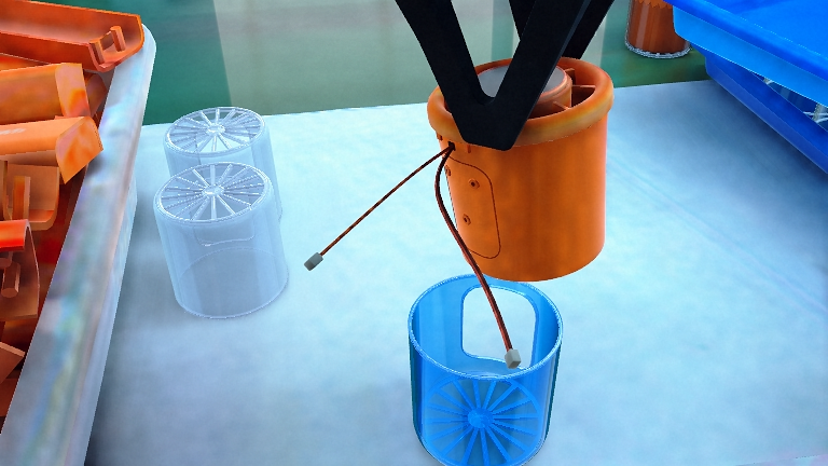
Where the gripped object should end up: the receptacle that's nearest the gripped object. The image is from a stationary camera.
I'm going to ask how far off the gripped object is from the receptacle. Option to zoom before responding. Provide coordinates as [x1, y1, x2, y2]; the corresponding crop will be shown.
[300, 36, 730, 466]
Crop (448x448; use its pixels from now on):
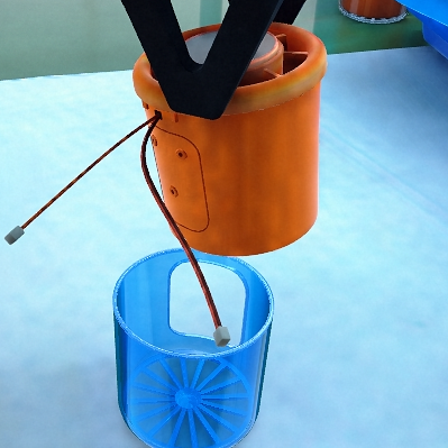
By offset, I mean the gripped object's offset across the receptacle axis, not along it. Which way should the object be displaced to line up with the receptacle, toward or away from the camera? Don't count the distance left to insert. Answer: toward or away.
toward
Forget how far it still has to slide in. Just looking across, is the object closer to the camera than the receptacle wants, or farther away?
farther away
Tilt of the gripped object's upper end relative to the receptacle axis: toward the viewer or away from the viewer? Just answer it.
away
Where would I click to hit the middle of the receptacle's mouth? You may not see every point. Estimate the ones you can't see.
[192, 297]
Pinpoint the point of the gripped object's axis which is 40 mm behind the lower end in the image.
[231, 104]
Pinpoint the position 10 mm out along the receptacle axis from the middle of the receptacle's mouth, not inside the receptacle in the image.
[193, 276]
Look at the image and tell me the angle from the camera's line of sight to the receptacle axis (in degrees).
47°
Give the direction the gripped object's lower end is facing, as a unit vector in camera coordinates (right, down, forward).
[0.16, 0.84, 0.52]
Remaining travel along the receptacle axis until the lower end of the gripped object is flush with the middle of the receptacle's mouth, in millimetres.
30.6 mm
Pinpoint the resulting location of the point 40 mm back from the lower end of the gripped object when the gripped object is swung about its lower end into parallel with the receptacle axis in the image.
[251, 108]
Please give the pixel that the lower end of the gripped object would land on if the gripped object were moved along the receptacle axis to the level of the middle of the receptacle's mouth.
[236, 282]
